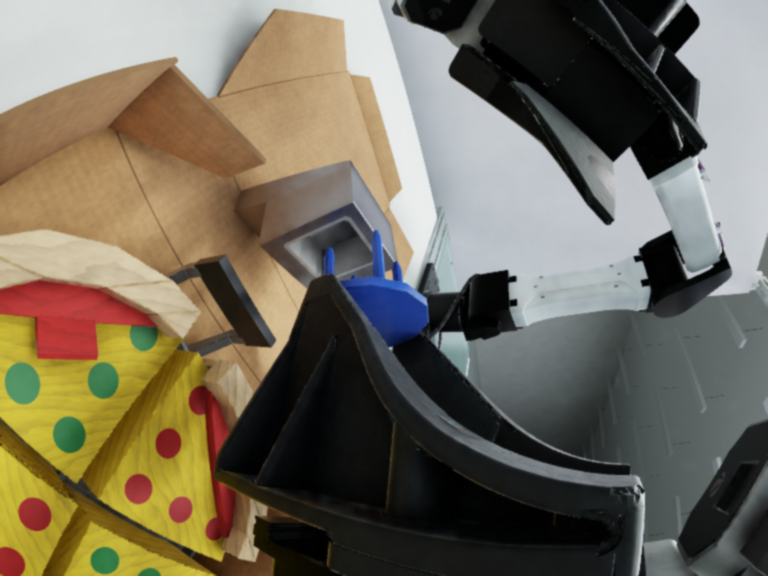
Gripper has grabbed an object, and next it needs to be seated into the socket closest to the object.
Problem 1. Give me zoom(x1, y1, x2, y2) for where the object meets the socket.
zoom(280, 150, 490, 360)
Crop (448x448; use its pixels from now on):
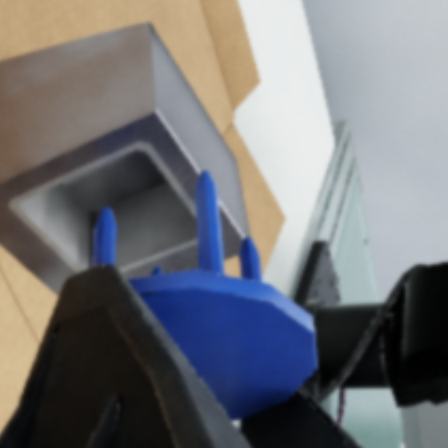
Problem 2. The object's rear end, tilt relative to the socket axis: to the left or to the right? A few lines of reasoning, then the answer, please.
Leading end at [178, 224]
30 mm back along its center line: [183, 335]
If it were straight, that would be at [190, 335]
The difference has a component of 7.5 px to the left
At about 4.93 px/mm, that's 7.5 / 4.93 = 1.5 mm
Its rear end leans asin(1.5 / 30) = 3° that way, so its leading end points to the right
Answer: left
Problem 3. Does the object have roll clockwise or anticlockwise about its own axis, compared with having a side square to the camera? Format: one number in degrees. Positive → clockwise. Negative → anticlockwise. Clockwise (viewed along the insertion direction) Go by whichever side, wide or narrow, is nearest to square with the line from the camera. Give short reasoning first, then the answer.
Across its leading end, its midline runs from [127, 242] to [233, 206]
Square to the camera, that would run from [120, 227] to [237, 222]
So it's rolled about 25° anticlockwise
Answer: -25
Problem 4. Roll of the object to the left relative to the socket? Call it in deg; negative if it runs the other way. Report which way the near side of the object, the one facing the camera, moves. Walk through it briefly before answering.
Across its leading end, its midline runs from [127, 242] to [233, 206]
Matched to the socket, that would run from [127, 242] to [232, 205]
So it's rolled about 0°
Answer: 0
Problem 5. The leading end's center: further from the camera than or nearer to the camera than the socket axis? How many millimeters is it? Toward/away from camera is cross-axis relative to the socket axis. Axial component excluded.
nearer, 2.3 mm
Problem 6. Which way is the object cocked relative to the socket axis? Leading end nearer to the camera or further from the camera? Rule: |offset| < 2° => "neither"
neither
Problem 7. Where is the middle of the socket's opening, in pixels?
[114, 219]
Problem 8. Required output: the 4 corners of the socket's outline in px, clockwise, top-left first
[15, 204], [142, 147], [207, 234], [91, 279]
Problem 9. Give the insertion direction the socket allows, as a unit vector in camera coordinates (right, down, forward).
[-0.11, -0.81, 0.58]
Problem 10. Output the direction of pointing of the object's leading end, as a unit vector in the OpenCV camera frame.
[-0.06, -0.81, 0.59]
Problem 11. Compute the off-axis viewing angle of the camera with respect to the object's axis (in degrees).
48°
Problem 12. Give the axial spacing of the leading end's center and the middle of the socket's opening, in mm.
5.0 mm
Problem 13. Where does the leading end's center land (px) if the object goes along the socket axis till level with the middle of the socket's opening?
[177, 208]
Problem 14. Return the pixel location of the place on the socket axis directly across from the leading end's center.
[114, 235]
